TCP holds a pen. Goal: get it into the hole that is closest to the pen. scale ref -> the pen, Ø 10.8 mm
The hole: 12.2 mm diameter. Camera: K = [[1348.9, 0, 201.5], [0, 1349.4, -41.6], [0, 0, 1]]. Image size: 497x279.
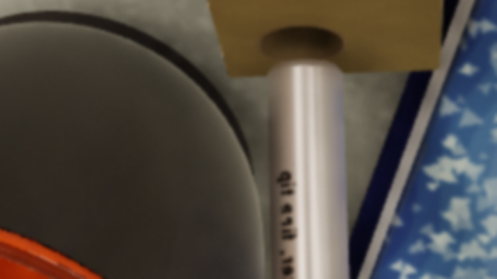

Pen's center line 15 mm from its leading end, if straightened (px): [306, 165]
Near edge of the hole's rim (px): [300, 26]
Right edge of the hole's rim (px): [343, 44]
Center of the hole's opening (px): [301, 44]
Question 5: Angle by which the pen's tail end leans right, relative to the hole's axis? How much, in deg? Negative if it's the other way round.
0.5
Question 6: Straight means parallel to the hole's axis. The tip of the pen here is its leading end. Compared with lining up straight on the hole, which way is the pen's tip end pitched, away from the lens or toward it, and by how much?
Toward the lens, 10.3°
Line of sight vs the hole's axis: 64.7°
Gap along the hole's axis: 3.4 mm
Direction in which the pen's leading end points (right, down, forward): [0.00, -0.95, 0.32]
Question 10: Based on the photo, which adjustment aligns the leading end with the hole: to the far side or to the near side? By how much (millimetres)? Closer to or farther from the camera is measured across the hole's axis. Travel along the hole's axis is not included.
0.3 mm to the near side
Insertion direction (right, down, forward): [0.02, -0.87, 0.48]
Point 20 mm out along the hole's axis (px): [303, 175]
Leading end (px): [304, 67]
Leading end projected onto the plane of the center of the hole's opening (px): [304, 45]
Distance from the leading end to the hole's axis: 0.5 mm
